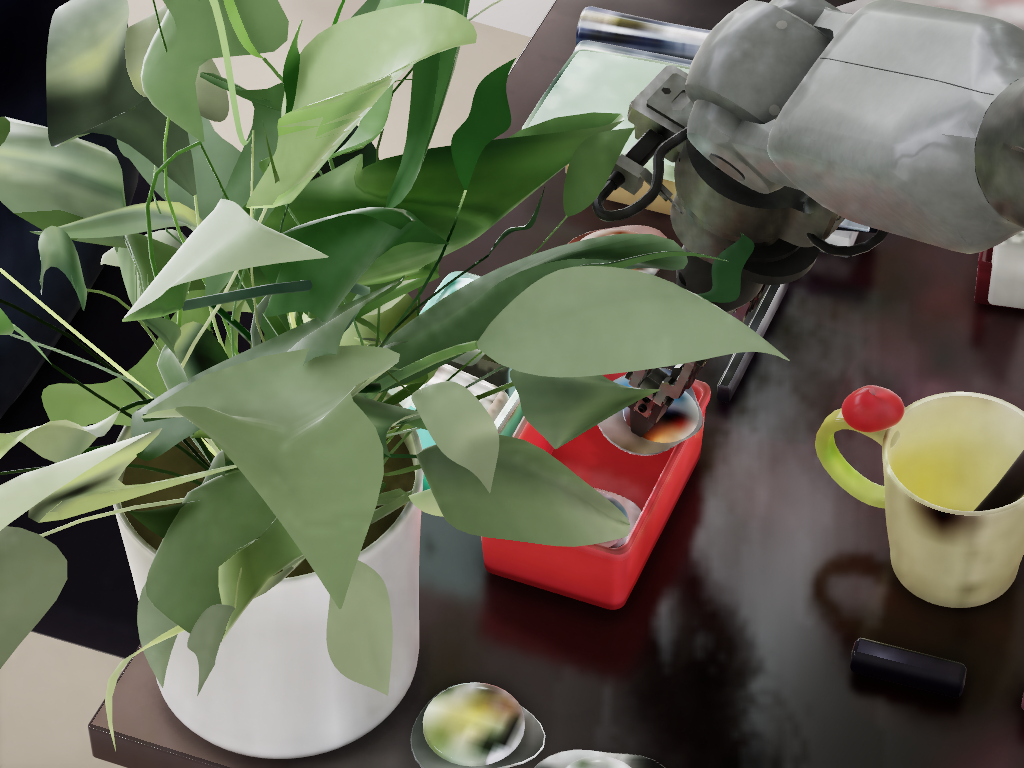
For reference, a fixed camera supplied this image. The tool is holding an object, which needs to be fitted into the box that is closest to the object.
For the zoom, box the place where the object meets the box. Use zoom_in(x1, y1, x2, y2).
zoom_in(290, 110, 880, 700)
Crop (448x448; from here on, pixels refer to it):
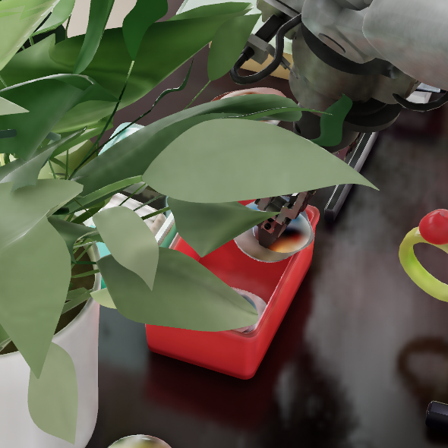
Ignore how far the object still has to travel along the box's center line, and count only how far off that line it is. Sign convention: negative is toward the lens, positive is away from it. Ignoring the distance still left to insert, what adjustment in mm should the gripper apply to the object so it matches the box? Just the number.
-22.0
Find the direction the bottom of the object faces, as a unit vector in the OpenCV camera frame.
[-0.09, 0.63, 0.77]
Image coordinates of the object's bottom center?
(272, 228)
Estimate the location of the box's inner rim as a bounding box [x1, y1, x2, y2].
[142, 179, 316, 334]
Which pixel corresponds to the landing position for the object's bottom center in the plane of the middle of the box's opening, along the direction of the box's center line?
(272, 234)
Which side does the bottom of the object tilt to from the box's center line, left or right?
Left
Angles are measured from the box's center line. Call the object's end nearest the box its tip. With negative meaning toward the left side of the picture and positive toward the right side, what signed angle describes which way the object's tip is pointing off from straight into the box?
-6°
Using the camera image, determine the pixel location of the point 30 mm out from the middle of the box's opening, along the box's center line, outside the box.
(231, 228)
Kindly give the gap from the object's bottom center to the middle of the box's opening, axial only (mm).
6.9
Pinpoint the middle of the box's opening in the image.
(231, 254)
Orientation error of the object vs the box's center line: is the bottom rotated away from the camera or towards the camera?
Away
